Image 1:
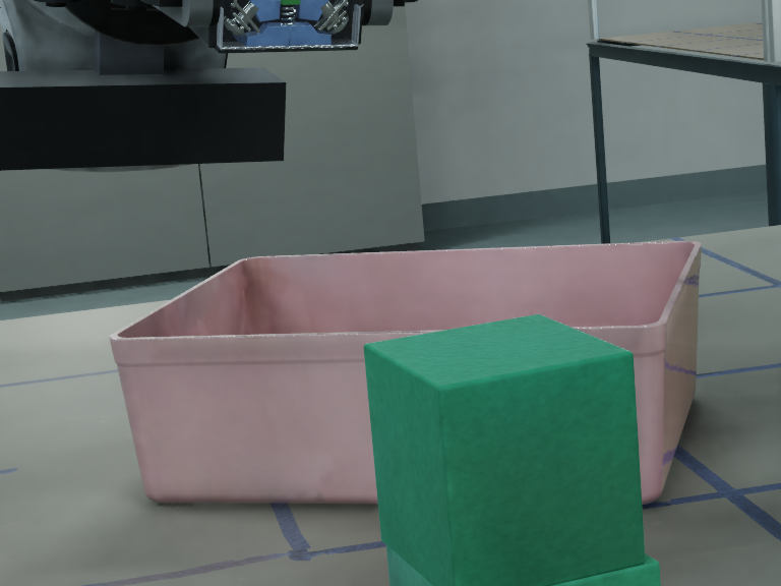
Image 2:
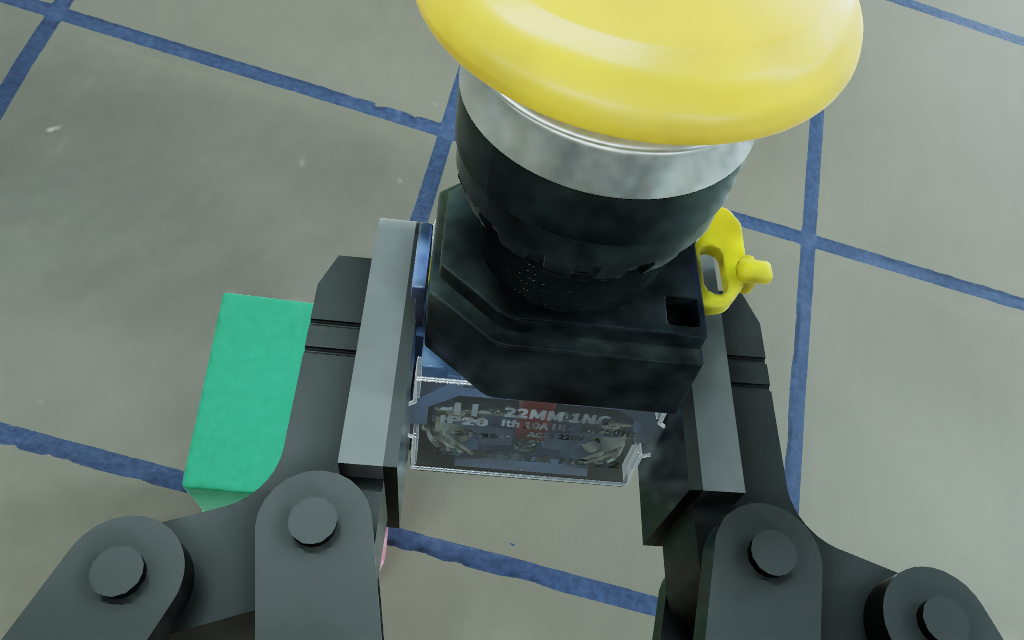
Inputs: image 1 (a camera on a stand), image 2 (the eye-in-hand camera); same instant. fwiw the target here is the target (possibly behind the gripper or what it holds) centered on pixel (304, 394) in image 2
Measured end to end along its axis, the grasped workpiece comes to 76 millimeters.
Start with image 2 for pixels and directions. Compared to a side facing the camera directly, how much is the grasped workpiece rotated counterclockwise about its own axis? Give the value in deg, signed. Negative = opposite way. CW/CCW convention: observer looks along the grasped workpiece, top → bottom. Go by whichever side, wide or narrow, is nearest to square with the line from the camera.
11.3

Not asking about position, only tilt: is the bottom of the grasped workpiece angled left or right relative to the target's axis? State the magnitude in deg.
Right, 3.7°

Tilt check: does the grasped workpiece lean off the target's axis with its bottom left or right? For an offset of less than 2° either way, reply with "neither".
Right

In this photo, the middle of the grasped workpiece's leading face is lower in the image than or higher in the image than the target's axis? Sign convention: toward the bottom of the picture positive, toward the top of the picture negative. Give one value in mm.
22.5

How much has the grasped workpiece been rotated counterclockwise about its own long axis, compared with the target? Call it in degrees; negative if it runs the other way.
-0.9

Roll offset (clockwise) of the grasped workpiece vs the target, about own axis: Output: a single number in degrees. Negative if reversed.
0.9

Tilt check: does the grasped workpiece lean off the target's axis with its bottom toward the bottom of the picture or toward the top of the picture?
Down

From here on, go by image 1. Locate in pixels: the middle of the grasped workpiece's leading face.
[273, 37]

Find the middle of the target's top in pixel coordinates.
[493, 347]

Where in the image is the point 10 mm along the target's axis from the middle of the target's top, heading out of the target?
[489, 304]

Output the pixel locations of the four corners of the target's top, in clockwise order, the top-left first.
[361, 343], [540, 313], [635, 350], [437, 386]

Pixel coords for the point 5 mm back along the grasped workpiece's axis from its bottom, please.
[274, 15]

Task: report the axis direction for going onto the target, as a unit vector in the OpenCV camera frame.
[0.09, 0.98, 0.20]

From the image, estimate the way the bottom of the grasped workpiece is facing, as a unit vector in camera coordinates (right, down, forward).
[-0.06, 0.92, 0.38]

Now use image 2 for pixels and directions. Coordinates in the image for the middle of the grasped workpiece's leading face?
[521, 402]

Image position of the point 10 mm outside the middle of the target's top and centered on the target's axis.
[302, 381]

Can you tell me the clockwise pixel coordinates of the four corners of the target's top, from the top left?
[222, 290], [412, 313], [391, 505], [179, 487]

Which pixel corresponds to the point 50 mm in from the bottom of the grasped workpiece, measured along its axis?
[583, 162]

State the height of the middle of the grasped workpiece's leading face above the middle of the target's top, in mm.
74.4 mm

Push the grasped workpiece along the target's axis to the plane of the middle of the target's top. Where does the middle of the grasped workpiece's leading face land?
[458, 494]

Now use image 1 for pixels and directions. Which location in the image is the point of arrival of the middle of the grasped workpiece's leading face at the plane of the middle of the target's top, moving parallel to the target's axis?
[305, 357]

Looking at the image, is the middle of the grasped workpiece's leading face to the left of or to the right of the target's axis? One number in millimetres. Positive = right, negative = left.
-43.7

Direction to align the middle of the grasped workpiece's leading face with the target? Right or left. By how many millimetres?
Right, 43.7 mm
